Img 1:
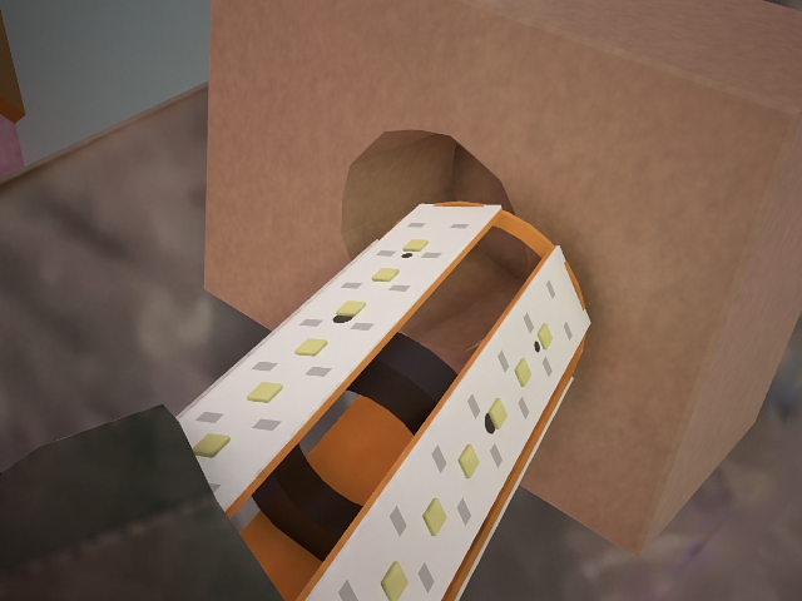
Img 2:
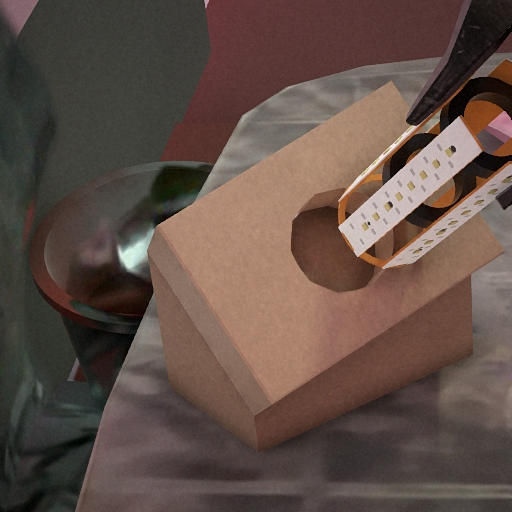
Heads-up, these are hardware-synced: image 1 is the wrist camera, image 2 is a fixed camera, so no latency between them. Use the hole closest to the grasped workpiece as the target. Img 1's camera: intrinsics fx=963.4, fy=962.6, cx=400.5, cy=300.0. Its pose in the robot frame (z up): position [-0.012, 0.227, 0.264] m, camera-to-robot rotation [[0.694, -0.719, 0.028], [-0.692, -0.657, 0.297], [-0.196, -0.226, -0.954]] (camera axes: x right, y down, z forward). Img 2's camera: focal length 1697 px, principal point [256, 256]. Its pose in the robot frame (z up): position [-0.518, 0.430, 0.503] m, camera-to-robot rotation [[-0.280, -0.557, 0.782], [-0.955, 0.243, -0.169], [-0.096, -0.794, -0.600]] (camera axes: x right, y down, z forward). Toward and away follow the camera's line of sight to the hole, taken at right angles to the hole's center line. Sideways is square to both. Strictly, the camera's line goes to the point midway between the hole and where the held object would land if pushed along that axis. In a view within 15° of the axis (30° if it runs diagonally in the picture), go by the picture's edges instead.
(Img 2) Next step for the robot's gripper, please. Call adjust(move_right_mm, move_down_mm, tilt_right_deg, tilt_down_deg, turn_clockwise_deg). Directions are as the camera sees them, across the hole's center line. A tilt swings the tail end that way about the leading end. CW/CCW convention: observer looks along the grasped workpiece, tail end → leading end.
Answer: adjust(-15.2, 6.4, -12, 10, 0)
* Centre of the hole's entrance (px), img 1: [427, 243]
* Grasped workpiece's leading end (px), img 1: [472, 310]
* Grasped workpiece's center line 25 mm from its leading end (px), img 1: [414, 383]
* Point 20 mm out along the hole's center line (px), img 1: [354, 280]
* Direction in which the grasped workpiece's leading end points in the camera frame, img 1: [0.40, -0.42, 0.81]
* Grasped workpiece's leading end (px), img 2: [383, 221]
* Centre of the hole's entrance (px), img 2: [342, 240]
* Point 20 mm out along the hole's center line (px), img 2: [351, 230]
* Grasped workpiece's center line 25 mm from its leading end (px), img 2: [409, 198]
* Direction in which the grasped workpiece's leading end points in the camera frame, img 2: [-0.33, 0.33, 0.89]
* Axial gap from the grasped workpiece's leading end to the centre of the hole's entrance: 8 mm
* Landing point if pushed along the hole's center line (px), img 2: [379, 225]
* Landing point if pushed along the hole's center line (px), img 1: [497, 294]

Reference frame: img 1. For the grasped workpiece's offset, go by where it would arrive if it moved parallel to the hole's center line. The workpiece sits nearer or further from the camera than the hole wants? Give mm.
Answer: Nearer, 9 mm.
